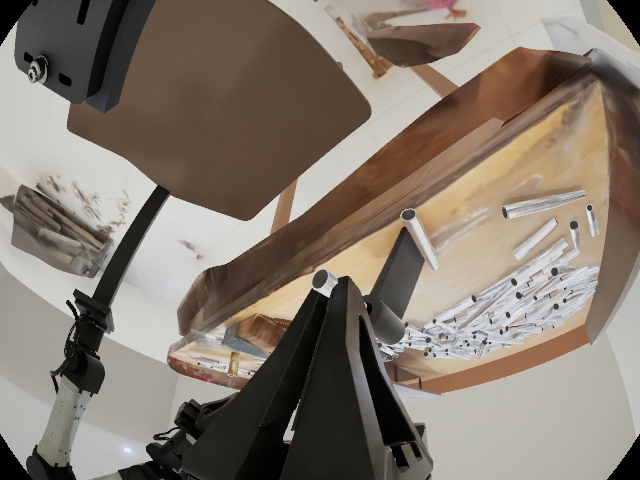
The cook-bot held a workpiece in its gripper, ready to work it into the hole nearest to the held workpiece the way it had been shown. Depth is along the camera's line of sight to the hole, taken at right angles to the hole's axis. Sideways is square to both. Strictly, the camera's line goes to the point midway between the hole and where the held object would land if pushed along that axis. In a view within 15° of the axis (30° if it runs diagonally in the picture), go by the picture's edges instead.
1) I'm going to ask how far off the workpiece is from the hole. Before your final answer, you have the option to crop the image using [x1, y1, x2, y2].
[320, 280, 420, 380]
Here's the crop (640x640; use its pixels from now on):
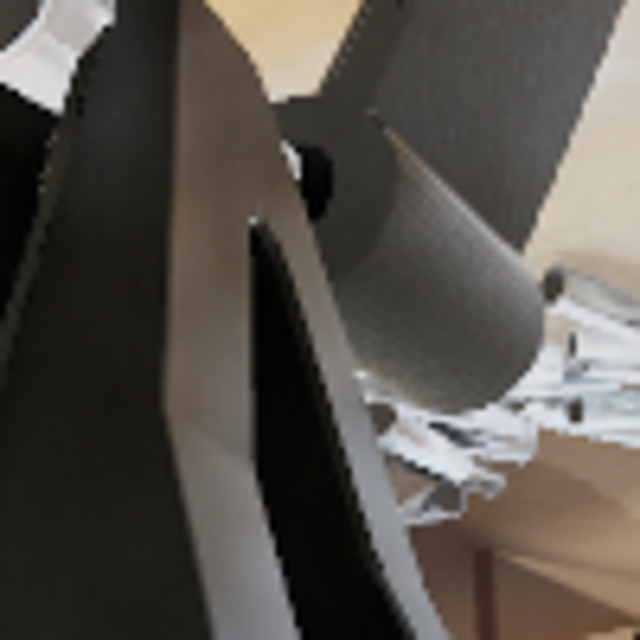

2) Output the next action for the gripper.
Swing the workpiece's tail end 2° toward the top of the picture and 10° further from the camera, pivoting on its leading end. Move the workpiece 0.6 mm toward the top of the picture and 4.8 mm further from the camera. Then slide it straight in.
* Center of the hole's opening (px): [293, 192]
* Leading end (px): [266, 179]
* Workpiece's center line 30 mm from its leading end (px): [81, 51]
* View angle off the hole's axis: 35°
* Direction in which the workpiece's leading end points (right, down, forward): [0.49, 0.47, 0.73]
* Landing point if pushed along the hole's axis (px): [326, 228]
